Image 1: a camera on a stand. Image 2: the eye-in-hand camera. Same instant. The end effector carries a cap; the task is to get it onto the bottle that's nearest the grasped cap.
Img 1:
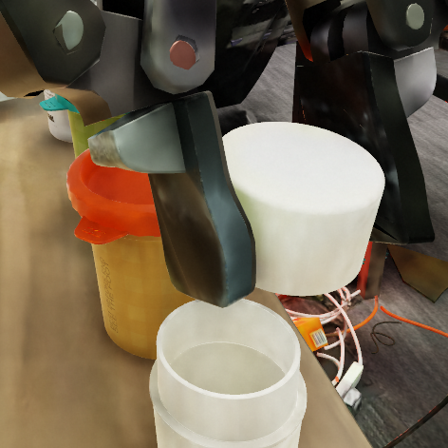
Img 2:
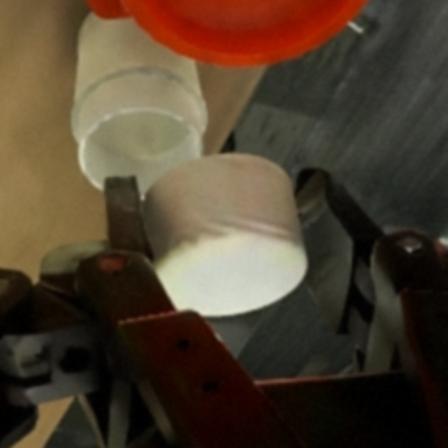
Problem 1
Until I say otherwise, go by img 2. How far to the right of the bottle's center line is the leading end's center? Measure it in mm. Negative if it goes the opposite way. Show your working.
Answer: Leading end at (217, 201), bottle at (141, 156)
Gap along the axis ≈ 17.7 mm
Pushed straight on, it lands at (209, 145)
Its miss has a component of 69.3 px to the right
Scale that way ≈ 4.29 px/mm
Offset = 69.3 / 4.29 = 16.2 mm
Final answer: 16.2

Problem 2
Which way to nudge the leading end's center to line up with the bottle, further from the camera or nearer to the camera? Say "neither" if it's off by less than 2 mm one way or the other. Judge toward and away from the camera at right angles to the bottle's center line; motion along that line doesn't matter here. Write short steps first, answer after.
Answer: Img 2: leading end at (217, 201), bottle at (141, 156)
Img 1: leading end at (279, 239), bottle at (227, 341)
Let g be the gap along the axis, d the offset away from img 2's camera, and s the offset to the right in img 2
s ≈ 16.2 mm
In img 2 it looks 10.4 mm out along the axis: 0.69 g + 0.72 d - 0.05 s = 10.4
In img 1 it looks 21.3 mm out along the axis: 0.72 g - 0.5 d + 0.48 s = 21.3
Solving: g = 17.8 mm, d = -1.5 mm
Final answer: neither

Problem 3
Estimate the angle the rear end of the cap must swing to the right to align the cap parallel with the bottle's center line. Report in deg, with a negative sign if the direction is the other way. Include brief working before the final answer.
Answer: Leading end at (217, 201)
20 mm back along its center line: (230, 282)
If it were straight, that would be at (226, 275)
The difference has a component of 3.9 px to the right
At about 4.99 px/mm, that's 3.9 / 4.99 = 0.8 mm
Its rear end leans asin(0.8 / 20) = 2° that way, so its leading end points to the left
Final answer: -2

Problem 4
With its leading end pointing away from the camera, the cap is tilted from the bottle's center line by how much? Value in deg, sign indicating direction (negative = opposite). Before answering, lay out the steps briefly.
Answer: If it were straight, the cap would be seen about 48° from end-on
It's seen about 55° from end-on
Its rear end leans 55 - 48 = 7° further from the camera, so its leading end points nearer to the camera
Final answer: -7
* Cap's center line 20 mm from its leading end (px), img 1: (297, 158)
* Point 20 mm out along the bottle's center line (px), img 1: (227, 264)
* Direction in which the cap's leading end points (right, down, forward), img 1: [-0.02, 0.83, 0.55]
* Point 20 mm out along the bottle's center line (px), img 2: (143, 220)
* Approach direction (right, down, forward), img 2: [0.03, -0.67, 0.74]
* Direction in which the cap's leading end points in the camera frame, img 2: [-0.03, -0.76, 0.65]
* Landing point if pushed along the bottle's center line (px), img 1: (275, 305)
